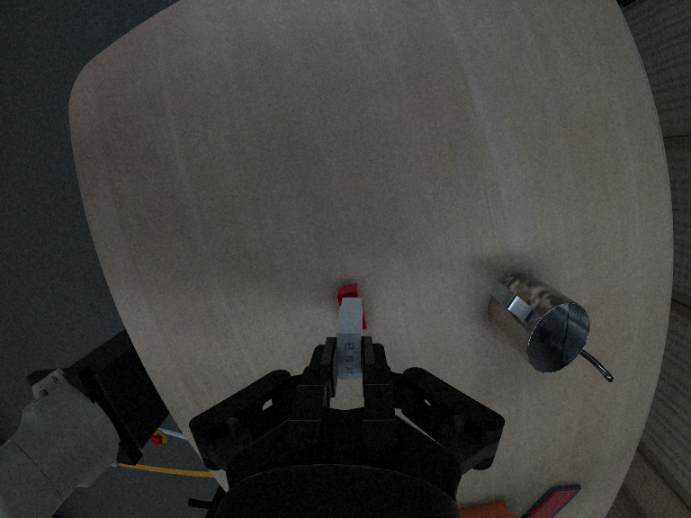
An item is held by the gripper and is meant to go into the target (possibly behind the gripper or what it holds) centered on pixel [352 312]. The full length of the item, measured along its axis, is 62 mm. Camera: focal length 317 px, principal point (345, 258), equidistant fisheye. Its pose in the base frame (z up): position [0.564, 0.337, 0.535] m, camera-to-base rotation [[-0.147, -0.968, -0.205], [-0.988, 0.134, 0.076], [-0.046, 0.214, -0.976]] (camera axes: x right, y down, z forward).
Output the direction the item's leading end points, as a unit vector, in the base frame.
[0.00, 0.00, -1.00]

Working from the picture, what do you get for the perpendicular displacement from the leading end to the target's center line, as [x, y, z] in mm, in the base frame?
[-3.1, 1.1, 0.0]

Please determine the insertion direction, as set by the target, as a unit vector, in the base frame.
[0.00, 0.00, -1.00]

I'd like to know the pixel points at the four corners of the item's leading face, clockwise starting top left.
(342, 297), (361, 297), (361, 337), (343, 337)

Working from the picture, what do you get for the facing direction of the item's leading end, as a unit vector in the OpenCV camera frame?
[0.05, -0.22, 0.98]

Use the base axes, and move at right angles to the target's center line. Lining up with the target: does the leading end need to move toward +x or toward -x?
-x

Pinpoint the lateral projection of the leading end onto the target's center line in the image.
(351, 321)

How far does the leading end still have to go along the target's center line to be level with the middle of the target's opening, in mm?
20 mm

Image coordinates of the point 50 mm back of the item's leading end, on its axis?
(350, 348)

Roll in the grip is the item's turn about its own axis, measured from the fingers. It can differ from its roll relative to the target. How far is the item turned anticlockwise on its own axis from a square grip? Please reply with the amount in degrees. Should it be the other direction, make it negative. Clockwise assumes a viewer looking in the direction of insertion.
-1

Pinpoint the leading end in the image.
(352, 317)

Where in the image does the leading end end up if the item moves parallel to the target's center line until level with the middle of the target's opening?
(352, 308)

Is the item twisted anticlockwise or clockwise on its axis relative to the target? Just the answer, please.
clockwise

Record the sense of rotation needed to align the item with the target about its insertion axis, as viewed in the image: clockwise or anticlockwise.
anticlockwise

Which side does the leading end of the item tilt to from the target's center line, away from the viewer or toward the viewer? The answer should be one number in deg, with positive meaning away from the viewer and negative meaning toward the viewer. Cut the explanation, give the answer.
0

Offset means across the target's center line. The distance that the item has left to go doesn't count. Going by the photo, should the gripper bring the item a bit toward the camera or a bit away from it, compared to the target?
A bit away from the camera, 3 mm.
